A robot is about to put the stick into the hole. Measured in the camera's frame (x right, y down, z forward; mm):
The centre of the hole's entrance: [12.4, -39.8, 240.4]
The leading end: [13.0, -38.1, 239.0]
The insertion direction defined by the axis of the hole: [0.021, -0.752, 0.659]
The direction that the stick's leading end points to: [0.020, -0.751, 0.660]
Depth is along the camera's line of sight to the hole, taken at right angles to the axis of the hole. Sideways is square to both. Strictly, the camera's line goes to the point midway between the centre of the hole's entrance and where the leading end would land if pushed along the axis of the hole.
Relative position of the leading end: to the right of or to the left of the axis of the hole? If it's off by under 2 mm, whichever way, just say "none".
none

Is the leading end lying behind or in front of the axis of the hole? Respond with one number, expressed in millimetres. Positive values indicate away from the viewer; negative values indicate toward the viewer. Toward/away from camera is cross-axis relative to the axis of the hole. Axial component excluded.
0.1

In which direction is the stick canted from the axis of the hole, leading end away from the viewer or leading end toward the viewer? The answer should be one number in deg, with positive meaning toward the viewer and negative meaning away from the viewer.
0
